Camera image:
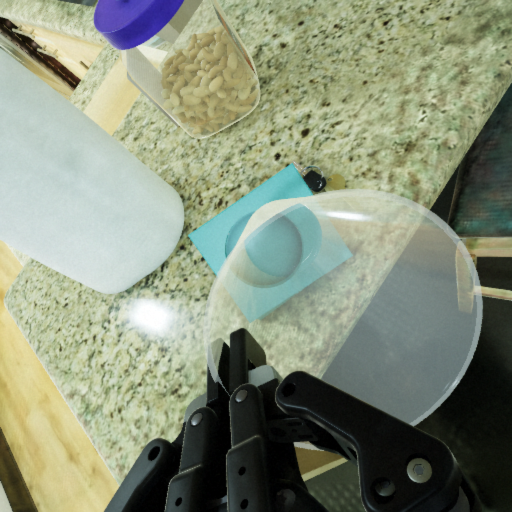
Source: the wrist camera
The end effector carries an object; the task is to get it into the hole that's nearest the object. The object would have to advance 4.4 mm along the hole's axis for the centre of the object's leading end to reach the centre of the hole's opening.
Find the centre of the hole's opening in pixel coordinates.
[264, 249]

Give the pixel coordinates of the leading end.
[282, 238]

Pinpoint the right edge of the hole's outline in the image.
[303, 249]

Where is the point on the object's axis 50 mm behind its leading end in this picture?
[291, 251]

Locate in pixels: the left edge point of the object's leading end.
[246, 238]

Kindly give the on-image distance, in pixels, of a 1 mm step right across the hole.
1.1

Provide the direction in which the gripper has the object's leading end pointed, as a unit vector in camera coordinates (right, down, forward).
[-0.06, -0.24, 0.97]

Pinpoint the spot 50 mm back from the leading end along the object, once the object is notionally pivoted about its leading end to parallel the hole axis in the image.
[286, 244]

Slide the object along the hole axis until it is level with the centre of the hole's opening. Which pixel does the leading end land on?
[282, 237]

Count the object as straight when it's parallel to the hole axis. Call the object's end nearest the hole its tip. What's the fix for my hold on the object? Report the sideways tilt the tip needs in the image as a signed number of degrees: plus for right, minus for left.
4°

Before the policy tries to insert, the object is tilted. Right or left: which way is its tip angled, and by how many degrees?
Left, 4 degrees

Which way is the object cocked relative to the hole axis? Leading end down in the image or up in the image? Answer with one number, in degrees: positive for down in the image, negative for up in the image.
-6

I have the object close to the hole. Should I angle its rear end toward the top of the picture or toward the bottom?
Top

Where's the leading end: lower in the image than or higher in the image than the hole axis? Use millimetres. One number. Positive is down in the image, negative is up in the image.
-10.7

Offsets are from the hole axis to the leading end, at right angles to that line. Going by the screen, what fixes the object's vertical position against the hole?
Bring it lower
